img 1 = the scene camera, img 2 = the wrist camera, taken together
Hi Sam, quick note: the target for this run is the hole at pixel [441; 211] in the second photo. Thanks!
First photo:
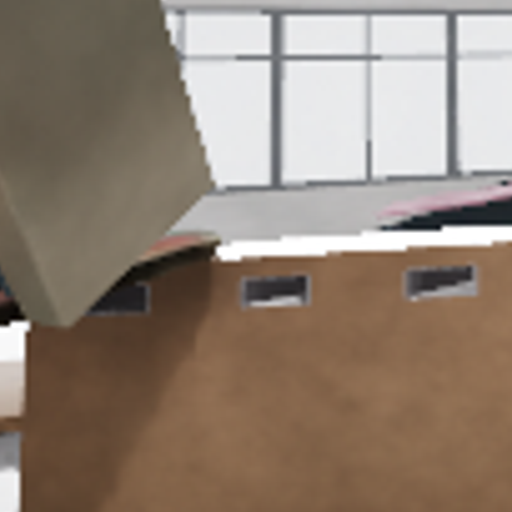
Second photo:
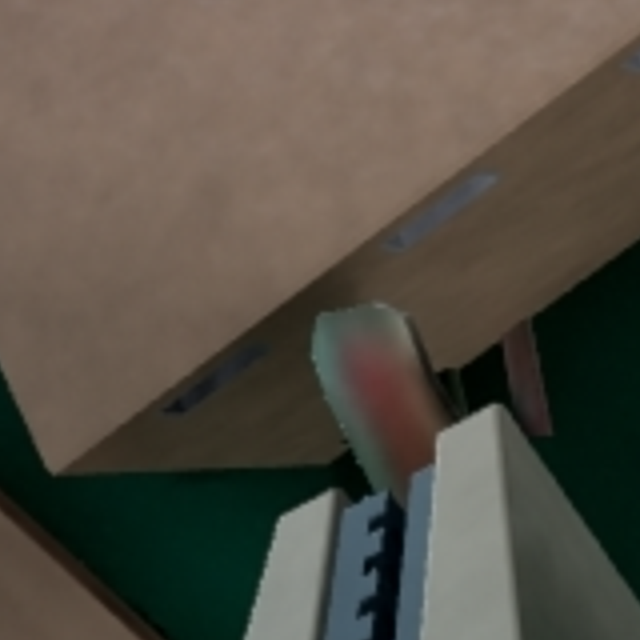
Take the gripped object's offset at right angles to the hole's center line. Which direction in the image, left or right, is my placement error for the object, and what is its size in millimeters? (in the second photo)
Left, 8 mm
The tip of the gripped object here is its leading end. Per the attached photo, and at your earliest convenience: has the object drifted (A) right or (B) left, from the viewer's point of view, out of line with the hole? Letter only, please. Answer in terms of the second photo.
B
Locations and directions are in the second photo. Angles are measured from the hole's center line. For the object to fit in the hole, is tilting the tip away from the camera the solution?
Yes
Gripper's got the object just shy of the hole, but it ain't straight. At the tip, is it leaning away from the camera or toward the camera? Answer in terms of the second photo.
Toward
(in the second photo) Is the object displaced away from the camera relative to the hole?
No
